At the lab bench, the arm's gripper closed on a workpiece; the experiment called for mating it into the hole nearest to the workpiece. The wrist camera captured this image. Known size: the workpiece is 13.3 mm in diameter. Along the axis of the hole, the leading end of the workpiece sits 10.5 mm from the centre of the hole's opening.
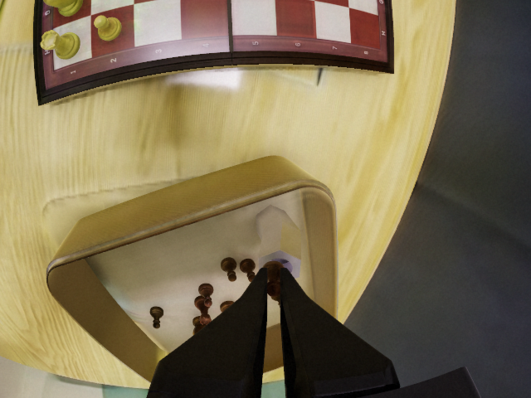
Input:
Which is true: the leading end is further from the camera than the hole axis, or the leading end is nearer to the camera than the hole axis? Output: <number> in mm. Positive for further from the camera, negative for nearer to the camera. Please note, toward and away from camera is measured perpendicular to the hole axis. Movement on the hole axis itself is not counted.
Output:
-8
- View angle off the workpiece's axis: 33°
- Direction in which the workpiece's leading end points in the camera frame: [0.03, -0.27, 0.96]
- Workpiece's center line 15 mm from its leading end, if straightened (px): (271, 291)
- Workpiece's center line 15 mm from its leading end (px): (273, 287)
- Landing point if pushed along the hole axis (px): (275, 257)
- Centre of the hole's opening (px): (279, 268)
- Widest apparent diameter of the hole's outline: 26 px
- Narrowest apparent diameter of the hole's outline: 19 px
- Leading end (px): (273, 270)
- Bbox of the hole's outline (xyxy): [266, 258, 292, 277]
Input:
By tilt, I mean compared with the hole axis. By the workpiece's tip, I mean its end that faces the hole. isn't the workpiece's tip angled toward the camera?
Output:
no
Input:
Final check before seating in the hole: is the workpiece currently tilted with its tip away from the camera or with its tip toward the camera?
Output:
It is tilted with its tip 12° away from the camera.
